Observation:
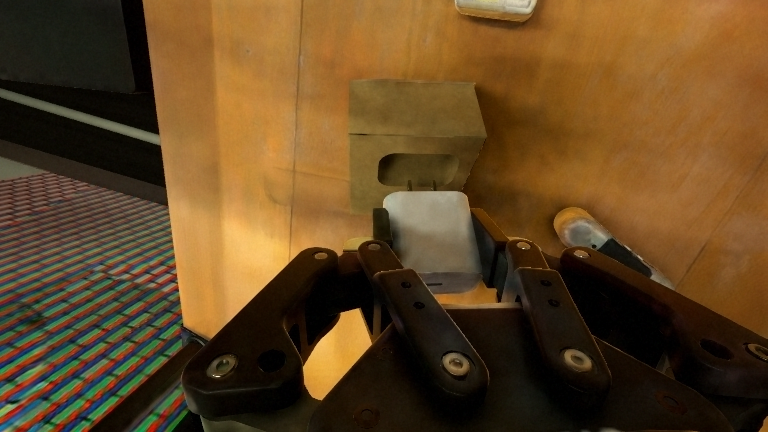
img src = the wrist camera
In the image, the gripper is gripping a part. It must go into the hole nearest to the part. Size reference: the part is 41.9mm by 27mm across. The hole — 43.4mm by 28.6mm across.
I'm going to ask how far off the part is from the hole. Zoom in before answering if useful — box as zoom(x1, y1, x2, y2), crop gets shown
zoom(320, 100, 520, 300)
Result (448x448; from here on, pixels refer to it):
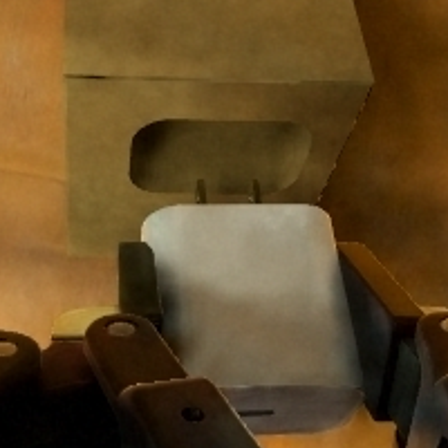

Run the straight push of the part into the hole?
Not yet. Shift the part 1 mm left. Then guide it straight in.

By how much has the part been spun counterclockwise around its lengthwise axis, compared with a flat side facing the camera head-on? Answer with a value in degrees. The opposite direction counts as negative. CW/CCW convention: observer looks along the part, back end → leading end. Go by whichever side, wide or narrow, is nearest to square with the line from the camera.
-12.0

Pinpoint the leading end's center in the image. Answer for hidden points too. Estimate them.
(226, 183)

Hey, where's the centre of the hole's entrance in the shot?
(218, 159)

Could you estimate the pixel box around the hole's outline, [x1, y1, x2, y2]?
[129, 119, 312, 194]

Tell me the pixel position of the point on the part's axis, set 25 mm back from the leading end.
(236, 272)

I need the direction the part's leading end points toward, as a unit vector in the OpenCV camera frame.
[-0.04, -0.84, 0.54]

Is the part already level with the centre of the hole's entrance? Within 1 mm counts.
No

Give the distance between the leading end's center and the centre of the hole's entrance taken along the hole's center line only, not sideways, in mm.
8

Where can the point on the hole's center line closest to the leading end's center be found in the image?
(221, 185)

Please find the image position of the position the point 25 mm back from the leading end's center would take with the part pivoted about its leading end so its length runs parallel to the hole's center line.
(236, 274)

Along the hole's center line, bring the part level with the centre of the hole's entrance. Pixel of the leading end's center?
(222, 157)
